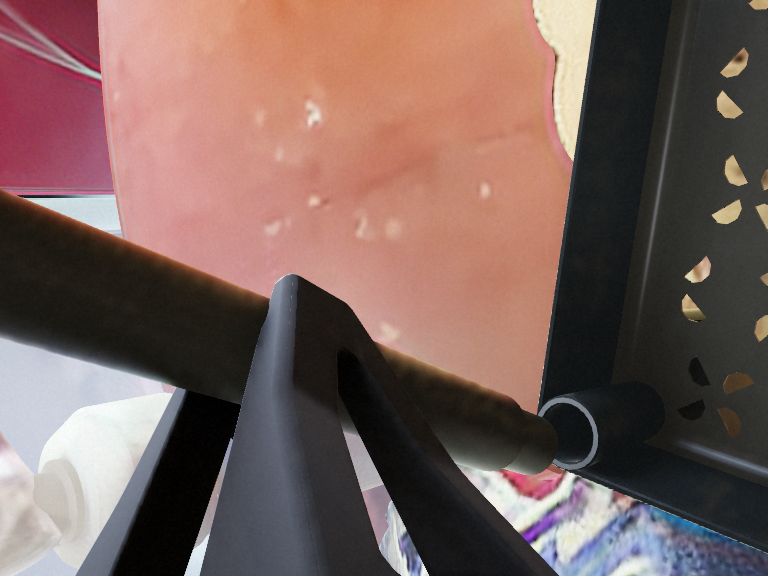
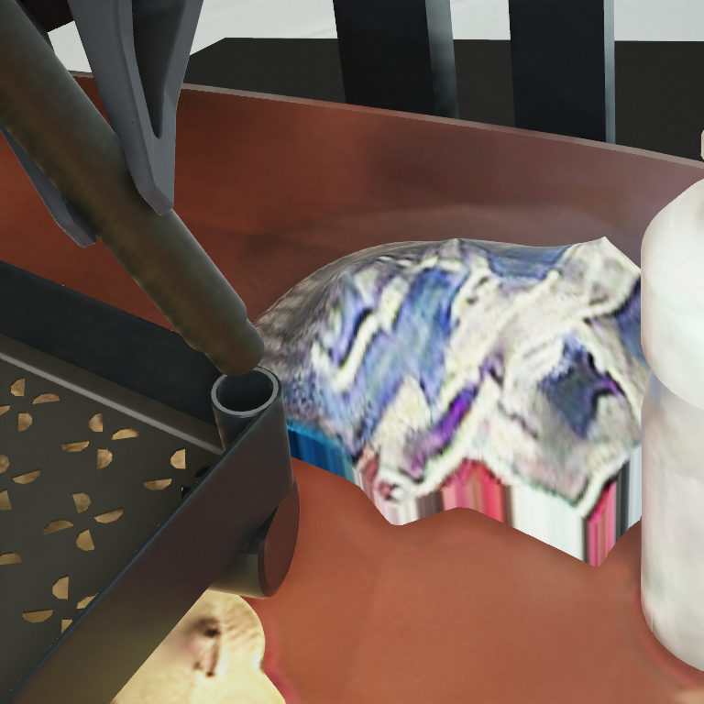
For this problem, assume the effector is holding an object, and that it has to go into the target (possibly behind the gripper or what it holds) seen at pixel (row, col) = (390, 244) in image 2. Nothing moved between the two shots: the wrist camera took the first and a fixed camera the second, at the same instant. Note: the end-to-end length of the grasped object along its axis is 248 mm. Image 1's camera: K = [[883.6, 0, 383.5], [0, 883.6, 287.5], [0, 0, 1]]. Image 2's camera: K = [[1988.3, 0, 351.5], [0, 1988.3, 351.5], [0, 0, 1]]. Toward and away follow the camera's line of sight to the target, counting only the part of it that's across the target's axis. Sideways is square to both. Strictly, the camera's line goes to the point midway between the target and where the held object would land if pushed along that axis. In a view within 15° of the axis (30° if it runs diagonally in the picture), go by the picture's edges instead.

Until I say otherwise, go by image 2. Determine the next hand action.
Tilt the object's back end 14.7° right and 15.7° away from the camera, pivoting on its leading end. Shift the object 0.5 mm left. Then guide it straight in.
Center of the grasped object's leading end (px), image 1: (532, 445)
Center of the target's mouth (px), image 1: (566, 433)
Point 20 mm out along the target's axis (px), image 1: (516, 449)
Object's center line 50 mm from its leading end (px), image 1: (399, 400)
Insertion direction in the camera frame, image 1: [0.70, -0.06, 0.71]
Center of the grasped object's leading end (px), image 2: (239, 352)
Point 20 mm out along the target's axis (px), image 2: (233, 334)
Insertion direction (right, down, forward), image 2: [0.10, 0.71, 0.70]
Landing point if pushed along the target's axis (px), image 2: (246, 390)
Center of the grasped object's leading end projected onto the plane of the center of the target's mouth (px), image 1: (564, 434)
